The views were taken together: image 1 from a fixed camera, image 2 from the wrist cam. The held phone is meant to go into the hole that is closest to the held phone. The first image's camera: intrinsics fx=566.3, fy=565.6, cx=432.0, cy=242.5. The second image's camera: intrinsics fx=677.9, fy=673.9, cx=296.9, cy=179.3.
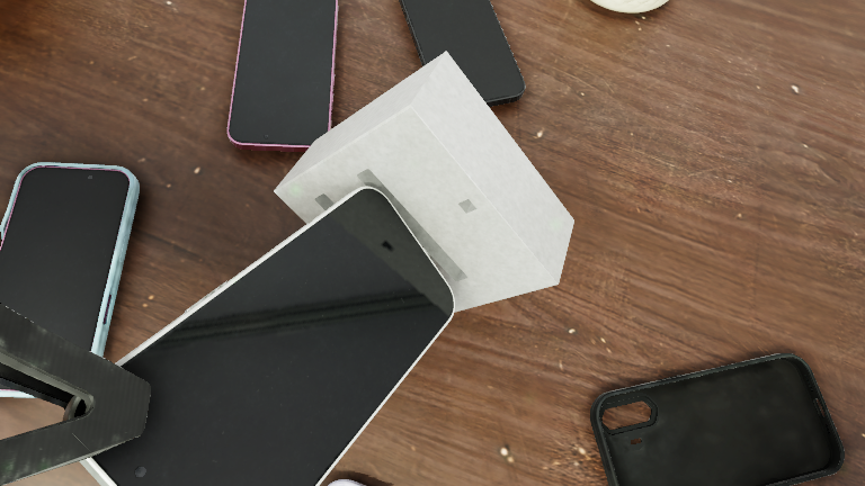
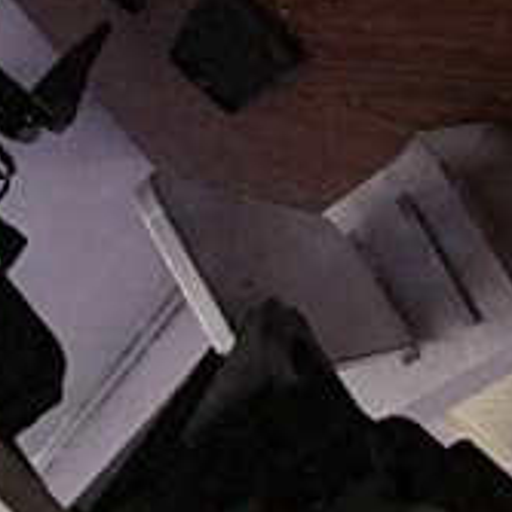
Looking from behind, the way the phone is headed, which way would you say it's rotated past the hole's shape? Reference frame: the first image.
Counterclockwise.

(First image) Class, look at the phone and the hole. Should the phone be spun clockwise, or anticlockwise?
clockwise

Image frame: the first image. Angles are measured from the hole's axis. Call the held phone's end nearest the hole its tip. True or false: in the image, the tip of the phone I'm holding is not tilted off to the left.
True

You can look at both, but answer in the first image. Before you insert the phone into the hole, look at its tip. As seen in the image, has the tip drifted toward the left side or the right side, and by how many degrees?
The right side, 14 degrees

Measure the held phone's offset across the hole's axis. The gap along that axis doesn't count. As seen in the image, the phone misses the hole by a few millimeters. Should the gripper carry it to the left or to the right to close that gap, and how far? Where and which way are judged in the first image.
To the left, 3.5 mm

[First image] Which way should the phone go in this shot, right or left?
It should go left.

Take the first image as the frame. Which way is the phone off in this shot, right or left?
It's off to the right.

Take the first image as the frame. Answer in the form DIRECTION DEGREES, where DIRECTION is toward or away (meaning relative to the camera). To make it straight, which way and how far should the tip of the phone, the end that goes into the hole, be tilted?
toward 6

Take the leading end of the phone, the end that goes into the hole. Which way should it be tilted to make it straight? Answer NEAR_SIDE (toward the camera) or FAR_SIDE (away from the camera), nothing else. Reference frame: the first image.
NEAR_SIDE

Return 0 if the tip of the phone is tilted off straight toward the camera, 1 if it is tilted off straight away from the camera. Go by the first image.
1

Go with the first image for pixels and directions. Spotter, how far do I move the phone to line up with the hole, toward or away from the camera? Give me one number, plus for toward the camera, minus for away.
+1.8 mm

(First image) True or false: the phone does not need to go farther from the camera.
True

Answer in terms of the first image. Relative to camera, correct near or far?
Near
